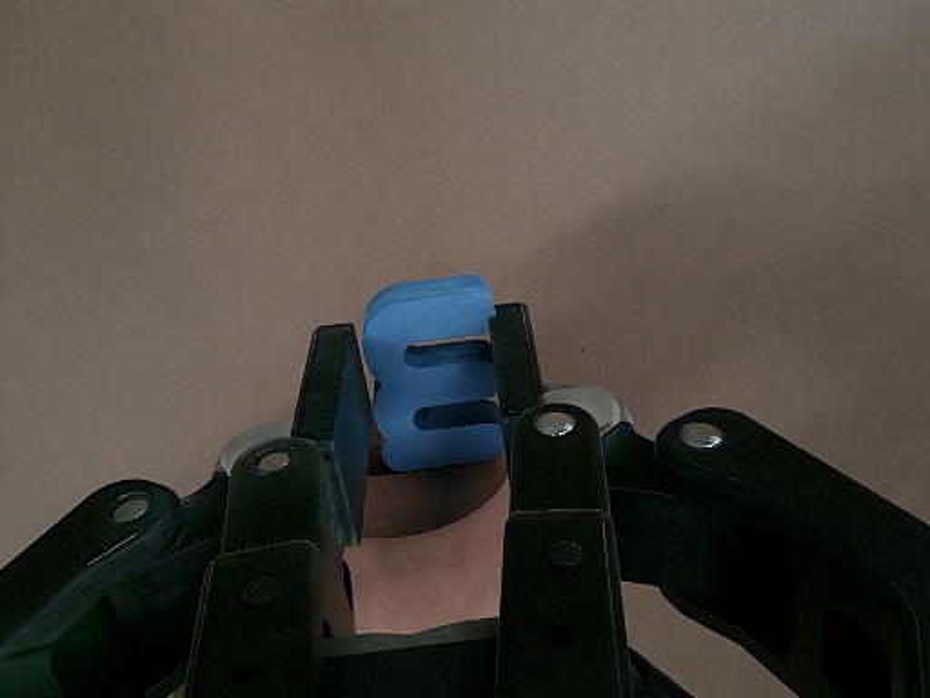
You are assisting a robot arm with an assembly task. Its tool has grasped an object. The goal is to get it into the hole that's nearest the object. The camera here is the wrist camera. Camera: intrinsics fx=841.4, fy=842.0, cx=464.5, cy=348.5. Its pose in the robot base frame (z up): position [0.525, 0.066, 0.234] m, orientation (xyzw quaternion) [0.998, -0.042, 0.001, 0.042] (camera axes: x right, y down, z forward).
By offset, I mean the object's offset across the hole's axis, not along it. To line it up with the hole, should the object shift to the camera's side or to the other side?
the other side
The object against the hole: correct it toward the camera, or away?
away
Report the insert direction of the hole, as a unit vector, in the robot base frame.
[0.02, -0.90, -0.44]
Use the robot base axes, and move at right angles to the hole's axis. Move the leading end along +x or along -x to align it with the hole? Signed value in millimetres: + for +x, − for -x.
-9
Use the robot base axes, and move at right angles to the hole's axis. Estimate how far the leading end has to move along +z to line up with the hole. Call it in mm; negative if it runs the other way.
-1
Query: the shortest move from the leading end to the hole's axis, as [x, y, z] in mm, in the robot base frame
[-9.1, 0.4, -1.2]
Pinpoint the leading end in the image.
(445, 454)
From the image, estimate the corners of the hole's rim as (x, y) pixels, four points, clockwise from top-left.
(337, 449), (463, 436), (466, 466), (332, 480)
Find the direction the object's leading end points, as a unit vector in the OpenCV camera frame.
[0.09, 0.86, 0.51]
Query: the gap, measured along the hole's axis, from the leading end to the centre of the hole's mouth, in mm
1
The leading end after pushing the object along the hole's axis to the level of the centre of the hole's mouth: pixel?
(445, 457)
